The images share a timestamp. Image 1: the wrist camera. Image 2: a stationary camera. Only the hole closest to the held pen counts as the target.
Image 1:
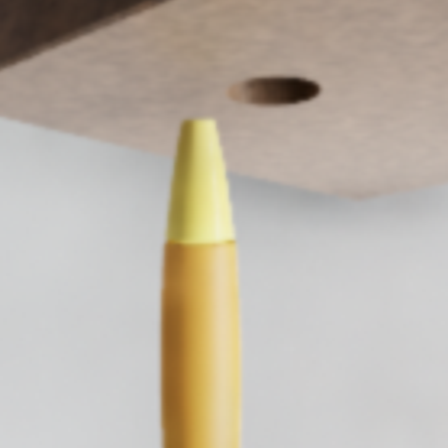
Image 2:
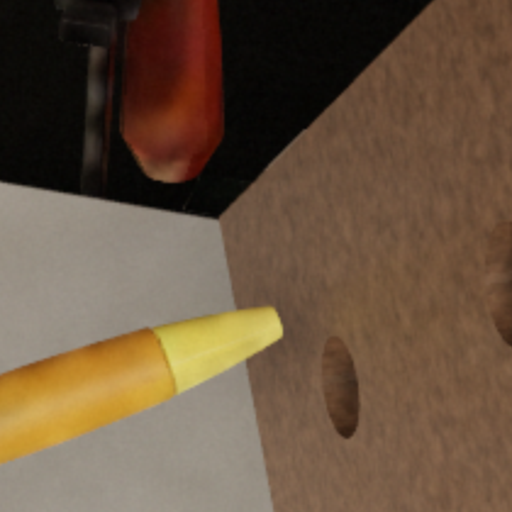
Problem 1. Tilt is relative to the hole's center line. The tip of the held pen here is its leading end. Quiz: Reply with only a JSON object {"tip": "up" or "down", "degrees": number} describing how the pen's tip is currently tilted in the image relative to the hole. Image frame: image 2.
{"tip": "up", "degrees": 12}
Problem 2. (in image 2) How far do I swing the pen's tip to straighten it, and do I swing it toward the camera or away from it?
8°, away from the camera
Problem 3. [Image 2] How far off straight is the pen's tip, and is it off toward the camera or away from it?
8°, toward the camera
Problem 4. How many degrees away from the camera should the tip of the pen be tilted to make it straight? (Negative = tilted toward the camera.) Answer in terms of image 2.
8°
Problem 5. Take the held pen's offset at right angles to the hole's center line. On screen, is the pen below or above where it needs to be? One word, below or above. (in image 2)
above
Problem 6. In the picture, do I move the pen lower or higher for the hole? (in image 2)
Move it lower in the picture.
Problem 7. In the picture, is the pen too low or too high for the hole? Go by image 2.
It's too high in the picture.
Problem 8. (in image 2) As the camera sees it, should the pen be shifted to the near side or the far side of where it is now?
the near side
